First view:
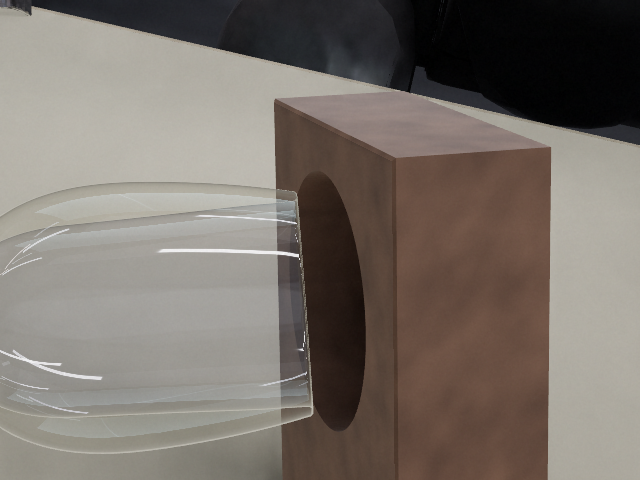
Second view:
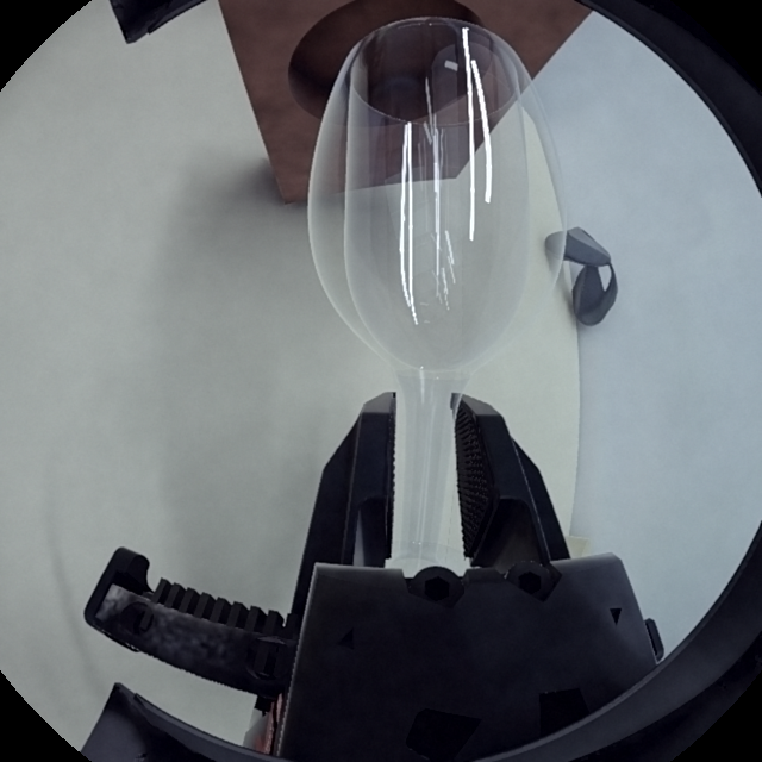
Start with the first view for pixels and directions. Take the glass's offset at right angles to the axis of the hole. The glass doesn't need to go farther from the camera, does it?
Yes, it does.

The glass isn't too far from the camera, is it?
No, it isn't.

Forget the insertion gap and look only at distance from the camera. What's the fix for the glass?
Move it away from the camera.

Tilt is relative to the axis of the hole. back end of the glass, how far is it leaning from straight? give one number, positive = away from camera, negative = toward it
+15.2°

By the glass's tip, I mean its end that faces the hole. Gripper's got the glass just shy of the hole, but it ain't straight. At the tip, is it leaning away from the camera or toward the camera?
Toward

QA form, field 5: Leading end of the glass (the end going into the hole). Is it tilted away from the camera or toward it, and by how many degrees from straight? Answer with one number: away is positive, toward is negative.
-15.2°
